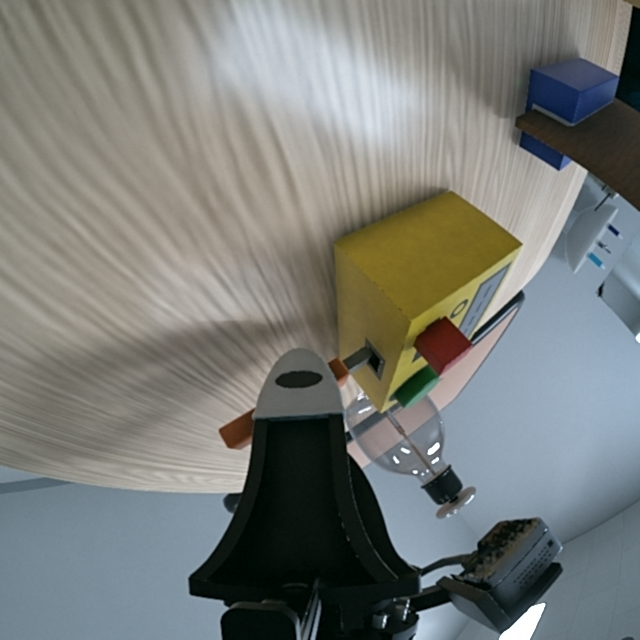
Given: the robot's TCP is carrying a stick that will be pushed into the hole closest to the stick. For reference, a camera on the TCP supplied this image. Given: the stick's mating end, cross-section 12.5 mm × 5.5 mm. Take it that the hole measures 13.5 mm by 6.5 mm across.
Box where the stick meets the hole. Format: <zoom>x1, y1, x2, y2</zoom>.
<zoom>300, 300, 400, 400</zoom>
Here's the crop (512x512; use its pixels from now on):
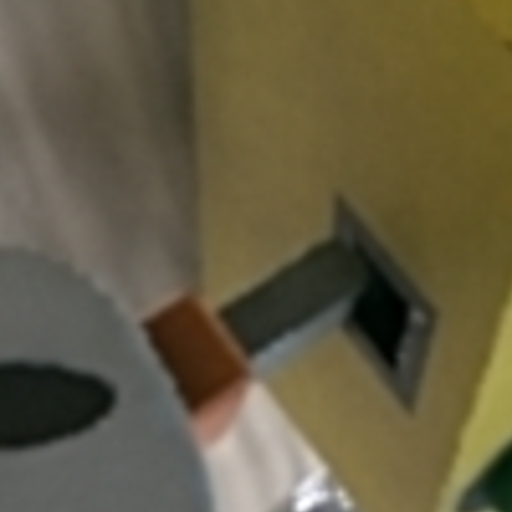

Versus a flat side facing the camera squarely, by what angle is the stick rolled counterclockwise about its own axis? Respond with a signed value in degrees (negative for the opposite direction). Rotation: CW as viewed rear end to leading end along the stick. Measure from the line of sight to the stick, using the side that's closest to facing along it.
9

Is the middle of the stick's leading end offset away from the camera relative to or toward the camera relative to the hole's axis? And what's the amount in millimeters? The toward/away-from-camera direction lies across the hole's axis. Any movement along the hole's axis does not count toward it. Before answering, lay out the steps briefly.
Leading end at (346, 274), hole at (376, 309)
Gap along the axis ≈ 3.3 mm
Pushed straight in, it lands at (376, 255)
Its miss has a component of 28.9 px toward the camera
Scale that way ≈ 3.53 px/mm
Offset = 28.9 / 3.53 = 8.2 mm
Answer: toward, 8.2 mm

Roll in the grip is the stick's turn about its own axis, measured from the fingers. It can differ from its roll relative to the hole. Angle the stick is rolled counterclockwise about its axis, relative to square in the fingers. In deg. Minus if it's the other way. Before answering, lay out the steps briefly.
Across its leading end, its midline runs from (327, 249) to (364, 299)
Square in the fingers, that would run from (327, 251) to (365, 297)
So it's rolled about 10° clockwise
Answer: -10

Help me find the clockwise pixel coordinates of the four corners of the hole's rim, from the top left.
(357, 243), (408, 306), (394, 372), (347, 313)

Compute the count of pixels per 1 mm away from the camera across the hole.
3.4

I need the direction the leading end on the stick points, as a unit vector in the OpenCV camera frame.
[0.83, -0.49, 0.26]

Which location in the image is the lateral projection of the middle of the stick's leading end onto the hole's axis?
(348, 328)

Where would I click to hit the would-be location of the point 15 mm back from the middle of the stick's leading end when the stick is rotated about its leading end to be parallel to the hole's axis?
(203, 363)

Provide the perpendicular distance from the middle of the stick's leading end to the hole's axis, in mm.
9.2 mm
